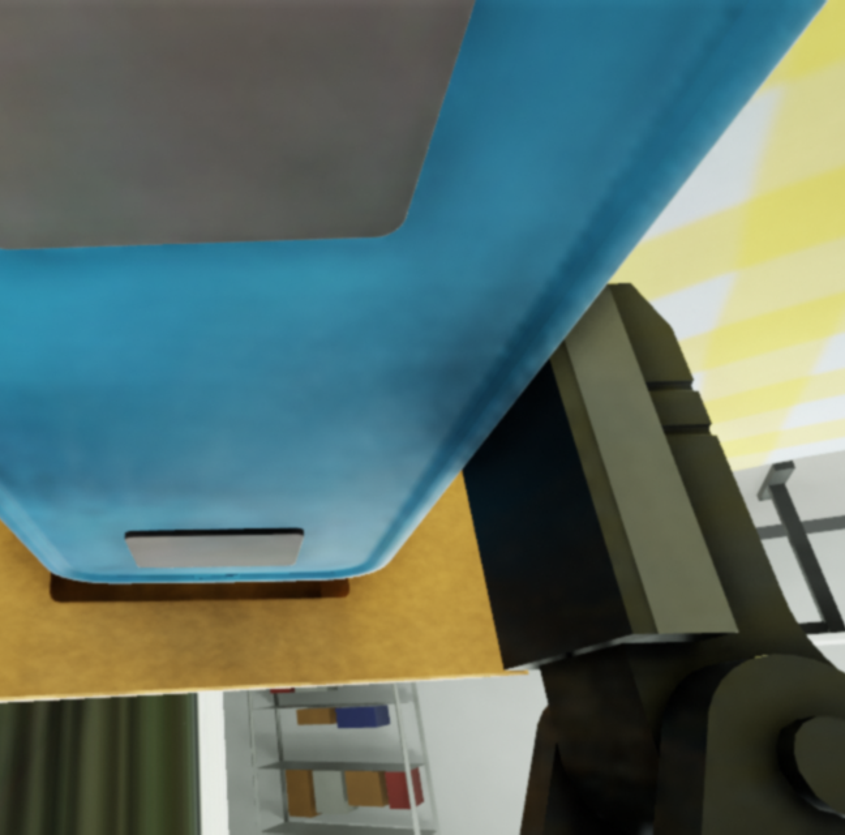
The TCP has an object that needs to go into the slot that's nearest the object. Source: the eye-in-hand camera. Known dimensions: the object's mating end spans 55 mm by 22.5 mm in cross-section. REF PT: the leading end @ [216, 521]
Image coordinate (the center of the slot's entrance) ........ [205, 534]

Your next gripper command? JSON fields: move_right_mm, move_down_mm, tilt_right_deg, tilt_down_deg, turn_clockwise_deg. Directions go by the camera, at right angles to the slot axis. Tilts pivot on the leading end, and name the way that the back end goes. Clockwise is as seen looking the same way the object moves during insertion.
{"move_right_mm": -0.1, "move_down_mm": 0.4, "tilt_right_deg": 16, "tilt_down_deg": 4, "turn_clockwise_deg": -3}
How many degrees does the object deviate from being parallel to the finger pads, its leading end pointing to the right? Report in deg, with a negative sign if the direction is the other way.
0
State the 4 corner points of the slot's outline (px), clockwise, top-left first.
[55, 469], [334, 478], [350, 598], [49, 603]
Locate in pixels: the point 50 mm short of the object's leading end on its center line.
[207, 372]
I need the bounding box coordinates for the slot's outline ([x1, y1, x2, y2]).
[49, 469, 350, 603]
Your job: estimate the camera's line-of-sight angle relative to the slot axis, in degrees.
19 deg
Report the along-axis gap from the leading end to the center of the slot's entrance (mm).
8 mm
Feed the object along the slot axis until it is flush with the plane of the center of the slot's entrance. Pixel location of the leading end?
[205, 532]
